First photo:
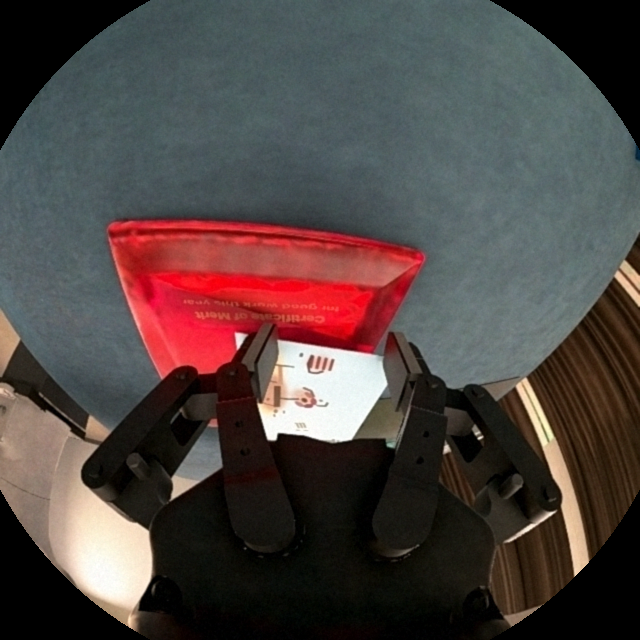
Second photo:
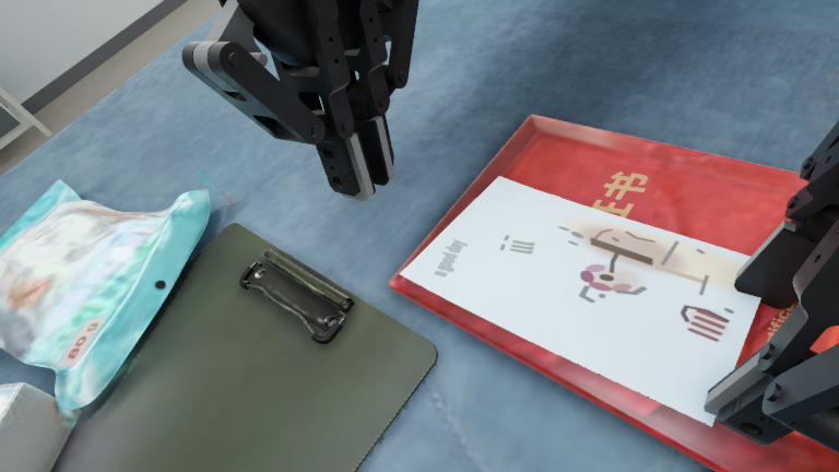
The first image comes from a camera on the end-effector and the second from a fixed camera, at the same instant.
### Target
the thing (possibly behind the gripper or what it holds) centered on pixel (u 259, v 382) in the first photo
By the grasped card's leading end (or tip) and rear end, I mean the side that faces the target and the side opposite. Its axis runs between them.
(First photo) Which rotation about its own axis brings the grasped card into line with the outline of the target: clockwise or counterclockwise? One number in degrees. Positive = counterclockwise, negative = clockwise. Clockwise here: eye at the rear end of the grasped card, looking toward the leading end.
-4.3
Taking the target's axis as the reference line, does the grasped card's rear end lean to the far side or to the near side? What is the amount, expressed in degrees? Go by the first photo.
4.1° to the near side
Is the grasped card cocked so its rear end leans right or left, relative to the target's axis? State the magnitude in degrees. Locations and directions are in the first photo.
12.0° left
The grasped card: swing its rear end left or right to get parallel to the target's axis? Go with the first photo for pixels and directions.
Right
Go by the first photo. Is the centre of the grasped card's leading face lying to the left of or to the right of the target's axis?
Right
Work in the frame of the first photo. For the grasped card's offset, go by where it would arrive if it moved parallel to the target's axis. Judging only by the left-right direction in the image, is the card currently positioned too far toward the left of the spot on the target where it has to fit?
No
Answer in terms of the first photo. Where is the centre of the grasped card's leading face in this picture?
(309, 396)
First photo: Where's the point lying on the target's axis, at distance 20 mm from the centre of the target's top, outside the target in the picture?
(259, 407)
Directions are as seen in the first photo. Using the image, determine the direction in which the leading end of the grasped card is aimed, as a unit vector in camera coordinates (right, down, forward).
[0.07, -0.66, 0.75]
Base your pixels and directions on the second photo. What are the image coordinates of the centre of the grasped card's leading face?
(613, 286)
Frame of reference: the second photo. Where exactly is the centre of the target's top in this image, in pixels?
(634, 246)
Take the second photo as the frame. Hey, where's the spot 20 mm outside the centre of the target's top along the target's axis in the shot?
(634, 221)
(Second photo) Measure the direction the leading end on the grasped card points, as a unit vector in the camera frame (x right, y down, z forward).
[0.16, 0.74, 0.65]
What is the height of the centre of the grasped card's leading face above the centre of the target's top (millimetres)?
15
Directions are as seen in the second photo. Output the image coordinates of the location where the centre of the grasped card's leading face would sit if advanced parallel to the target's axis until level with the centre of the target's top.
(615, 303)
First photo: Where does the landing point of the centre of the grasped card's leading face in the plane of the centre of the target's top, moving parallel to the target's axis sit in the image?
(306, 378)
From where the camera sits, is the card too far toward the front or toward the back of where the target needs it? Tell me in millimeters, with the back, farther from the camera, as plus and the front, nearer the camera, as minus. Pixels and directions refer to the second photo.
-33 mm
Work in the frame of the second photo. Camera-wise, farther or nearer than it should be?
Nearer
